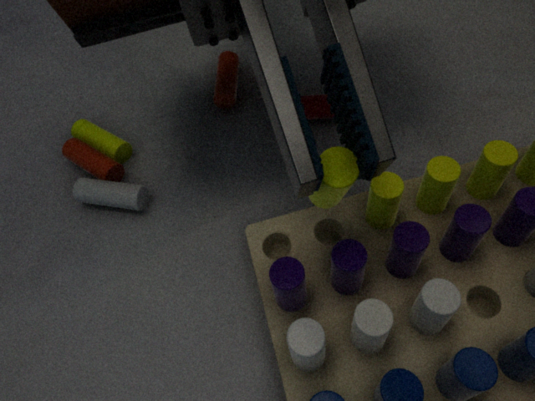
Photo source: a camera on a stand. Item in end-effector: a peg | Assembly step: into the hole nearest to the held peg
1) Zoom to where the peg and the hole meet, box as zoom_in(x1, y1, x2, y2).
zoom_in(210, 80, 410, 280)
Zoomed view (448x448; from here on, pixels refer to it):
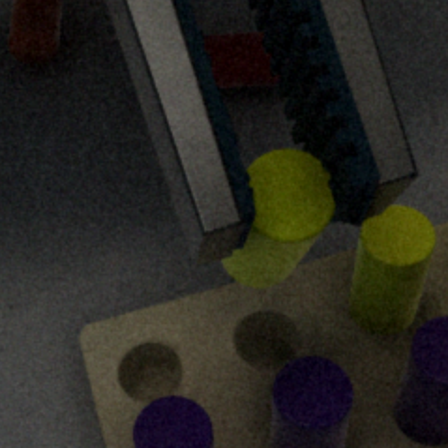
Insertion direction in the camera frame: [0.11, 0.52, 0.85]
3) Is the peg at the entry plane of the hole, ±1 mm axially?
No
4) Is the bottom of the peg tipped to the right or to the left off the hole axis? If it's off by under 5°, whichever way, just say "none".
Left
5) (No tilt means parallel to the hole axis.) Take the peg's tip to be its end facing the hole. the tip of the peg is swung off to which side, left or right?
left
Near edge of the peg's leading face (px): (256, 288)
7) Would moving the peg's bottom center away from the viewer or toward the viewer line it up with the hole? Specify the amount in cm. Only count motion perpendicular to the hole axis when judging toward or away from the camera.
Away, 0.06 cm
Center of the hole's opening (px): (266, 338)
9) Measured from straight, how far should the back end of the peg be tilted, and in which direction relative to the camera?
20.6°, away from the camera
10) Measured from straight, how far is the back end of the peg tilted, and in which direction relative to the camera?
20.6°, toward the camera
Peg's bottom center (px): (258, 250)
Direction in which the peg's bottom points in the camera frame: [0.02, 0.18, 0.98]
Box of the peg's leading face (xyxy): [219, 213, 296, 288]
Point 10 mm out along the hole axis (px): (266, 316)
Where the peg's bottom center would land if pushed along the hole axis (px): (258, 340)
